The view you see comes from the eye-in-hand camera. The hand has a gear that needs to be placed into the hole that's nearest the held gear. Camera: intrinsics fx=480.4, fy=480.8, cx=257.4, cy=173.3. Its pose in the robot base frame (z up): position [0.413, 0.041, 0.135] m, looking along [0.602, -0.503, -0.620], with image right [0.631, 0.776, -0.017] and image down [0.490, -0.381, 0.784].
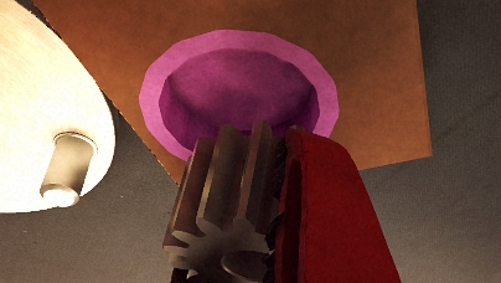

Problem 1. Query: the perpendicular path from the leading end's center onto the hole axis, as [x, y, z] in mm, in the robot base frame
[-3.9, -8.4, 0.0]

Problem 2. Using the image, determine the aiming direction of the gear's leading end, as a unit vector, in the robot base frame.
[0.05, 0.13, -0.99]

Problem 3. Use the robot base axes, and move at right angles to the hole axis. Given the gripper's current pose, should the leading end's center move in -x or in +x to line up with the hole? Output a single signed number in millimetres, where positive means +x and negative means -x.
-4

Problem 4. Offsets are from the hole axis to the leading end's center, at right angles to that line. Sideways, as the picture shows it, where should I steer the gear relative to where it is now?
Further left

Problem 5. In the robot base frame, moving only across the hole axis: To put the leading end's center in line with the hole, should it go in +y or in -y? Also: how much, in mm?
-y, 8 mm

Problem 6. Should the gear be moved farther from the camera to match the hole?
Yes

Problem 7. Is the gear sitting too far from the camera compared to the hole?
No

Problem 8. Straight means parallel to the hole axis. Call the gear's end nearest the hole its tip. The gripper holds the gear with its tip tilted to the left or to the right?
The tip is tilted to the right.

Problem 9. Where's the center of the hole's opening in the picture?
[239, 113]

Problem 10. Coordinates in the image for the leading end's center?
[270, 176]

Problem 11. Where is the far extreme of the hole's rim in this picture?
[239, 164]

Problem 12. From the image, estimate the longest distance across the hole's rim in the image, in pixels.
162 px

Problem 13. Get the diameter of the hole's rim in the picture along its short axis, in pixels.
115 px

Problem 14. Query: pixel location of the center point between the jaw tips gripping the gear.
[260, 189]

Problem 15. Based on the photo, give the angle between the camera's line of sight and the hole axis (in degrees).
45°

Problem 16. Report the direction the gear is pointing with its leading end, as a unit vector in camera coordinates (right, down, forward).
[0.15, -0.80, 0.58]

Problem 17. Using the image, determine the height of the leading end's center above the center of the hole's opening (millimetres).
24 mm

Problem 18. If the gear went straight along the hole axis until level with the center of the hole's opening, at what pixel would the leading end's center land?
[270, 108]

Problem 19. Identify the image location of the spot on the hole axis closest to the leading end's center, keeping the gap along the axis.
[235, 181]
